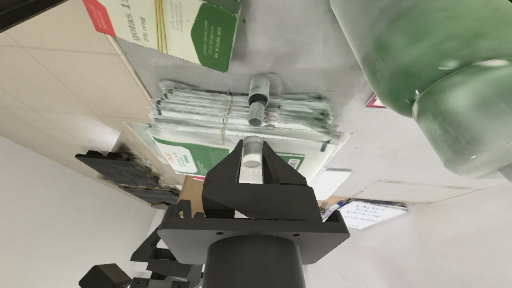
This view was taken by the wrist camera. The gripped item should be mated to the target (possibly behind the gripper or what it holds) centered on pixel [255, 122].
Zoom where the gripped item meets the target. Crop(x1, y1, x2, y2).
crop(210, 100, 310, 200)
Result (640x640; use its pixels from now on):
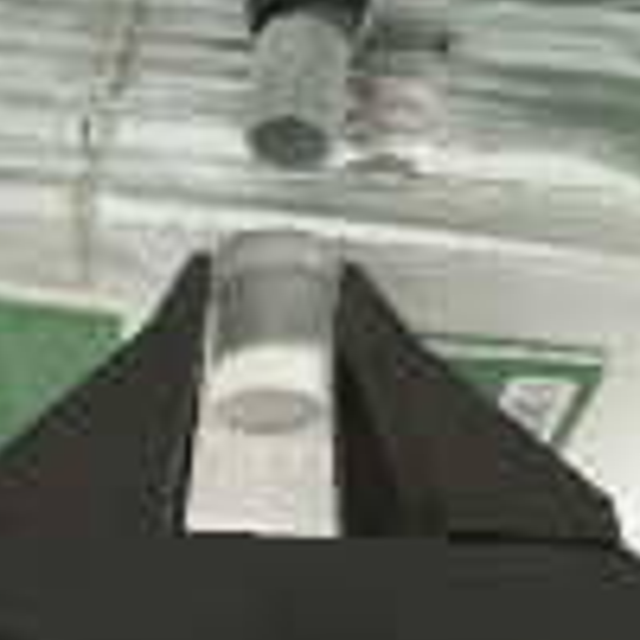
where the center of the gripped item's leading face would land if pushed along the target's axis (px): [286, 176]
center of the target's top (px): [290, 141]
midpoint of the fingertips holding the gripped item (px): [272, 284]
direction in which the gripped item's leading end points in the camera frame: [0.04, -0.83, 0.55]
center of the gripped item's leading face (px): [277, 259]
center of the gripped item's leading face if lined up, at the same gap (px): [281, 226]
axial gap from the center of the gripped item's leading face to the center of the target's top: 18.6 mm

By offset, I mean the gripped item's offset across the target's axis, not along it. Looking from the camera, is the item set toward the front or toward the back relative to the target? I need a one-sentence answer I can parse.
It is set toward the back.

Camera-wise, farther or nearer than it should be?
Farther
